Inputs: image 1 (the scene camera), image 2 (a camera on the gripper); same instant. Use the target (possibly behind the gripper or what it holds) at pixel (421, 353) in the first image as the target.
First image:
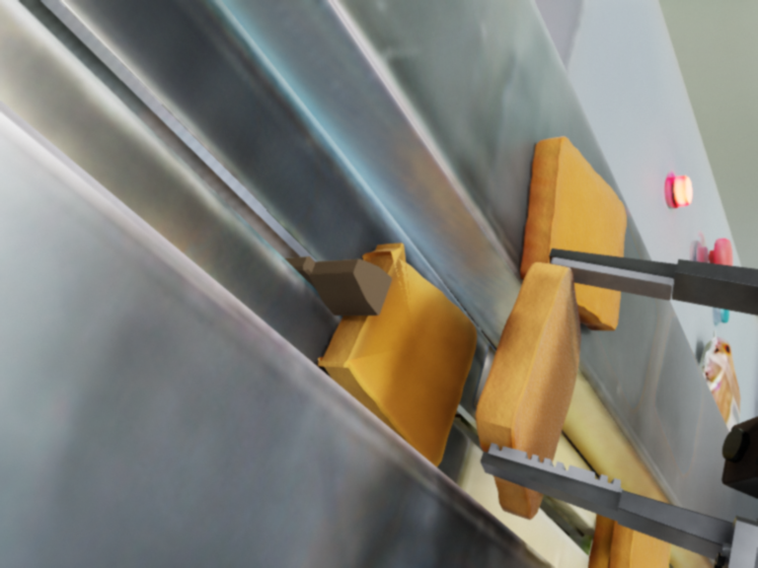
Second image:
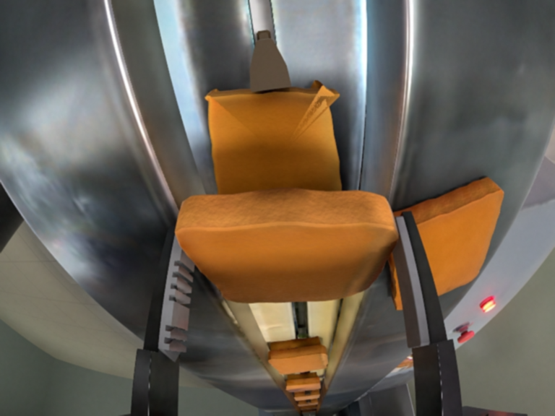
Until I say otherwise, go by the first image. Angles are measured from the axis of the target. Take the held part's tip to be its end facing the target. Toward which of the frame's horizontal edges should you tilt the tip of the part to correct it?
Toward the bottom edge
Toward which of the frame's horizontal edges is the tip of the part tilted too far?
Toward the top edge
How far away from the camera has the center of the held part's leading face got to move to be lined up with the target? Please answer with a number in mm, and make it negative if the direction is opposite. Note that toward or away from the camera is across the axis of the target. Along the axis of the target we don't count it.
-24.5
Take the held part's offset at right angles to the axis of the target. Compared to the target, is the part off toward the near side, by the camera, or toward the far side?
Toward the far side, 24.5 mm.
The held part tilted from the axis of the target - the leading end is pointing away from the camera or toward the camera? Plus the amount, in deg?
Toward, 13°
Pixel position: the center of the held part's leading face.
(519, 383)
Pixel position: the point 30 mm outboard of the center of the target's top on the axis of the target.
(488, 356)
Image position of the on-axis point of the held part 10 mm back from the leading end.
(544, 389)
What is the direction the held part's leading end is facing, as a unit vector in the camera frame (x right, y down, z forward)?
[-0.89, -0.18, 0.42]
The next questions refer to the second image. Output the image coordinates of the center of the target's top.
(278, 166)
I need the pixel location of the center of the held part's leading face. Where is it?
(292, 251)
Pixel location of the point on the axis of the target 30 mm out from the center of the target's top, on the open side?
(282, 205)
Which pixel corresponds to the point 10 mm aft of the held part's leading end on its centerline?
(293, 271)
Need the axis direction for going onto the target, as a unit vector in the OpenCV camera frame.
[-0.05, -0.63, 0.77]
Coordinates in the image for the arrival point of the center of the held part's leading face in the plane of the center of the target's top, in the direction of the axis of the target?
(287, 208)
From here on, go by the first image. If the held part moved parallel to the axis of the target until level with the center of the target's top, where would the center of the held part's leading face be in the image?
(452, 379)
